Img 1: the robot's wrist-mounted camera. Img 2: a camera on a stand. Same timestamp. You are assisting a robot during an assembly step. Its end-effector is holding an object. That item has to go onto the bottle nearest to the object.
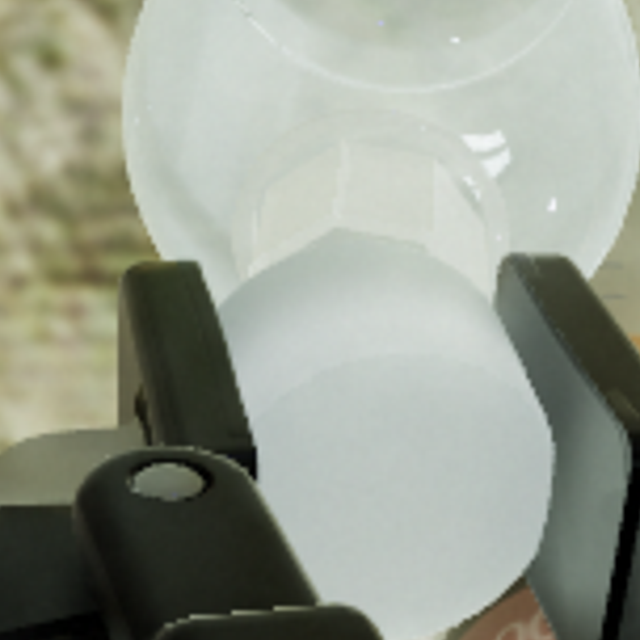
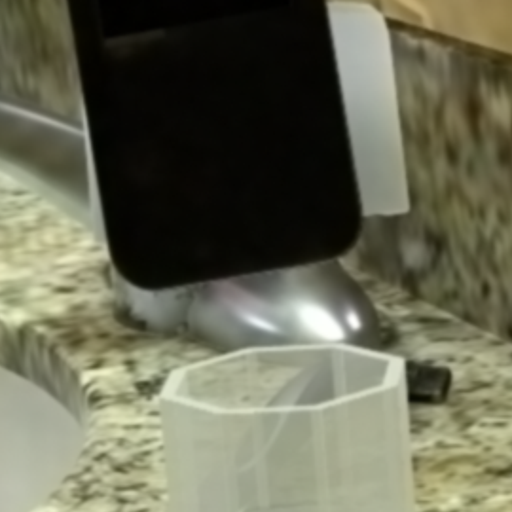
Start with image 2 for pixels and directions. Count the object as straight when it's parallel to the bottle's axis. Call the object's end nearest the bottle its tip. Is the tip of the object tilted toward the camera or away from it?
toward

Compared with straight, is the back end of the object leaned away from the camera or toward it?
Away from the camera

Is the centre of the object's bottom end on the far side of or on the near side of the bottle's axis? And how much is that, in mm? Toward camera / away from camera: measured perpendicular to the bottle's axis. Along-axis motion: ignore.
0 mm

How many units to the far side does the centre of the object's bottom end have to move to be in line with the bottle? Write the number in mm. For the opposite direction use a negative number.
0
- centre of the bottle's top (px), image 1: (361, 326)
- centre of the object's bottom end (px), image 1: (347, 391)
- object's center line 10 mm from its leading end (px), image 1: (369, 452)
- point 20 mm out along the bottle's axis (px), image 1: (347, 443)
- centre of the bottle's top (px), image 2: (283, 377)
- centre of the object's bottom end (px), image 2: (251, 228)
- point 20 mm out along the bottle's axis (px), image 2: (265, 166)
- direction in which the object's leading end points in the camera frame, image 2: [0.10, 0.99, 0.04]
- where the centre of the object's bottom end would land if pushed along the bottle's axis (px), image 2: (264, 380)
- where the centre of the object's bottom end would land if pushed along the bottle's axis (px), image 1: (356, 309)
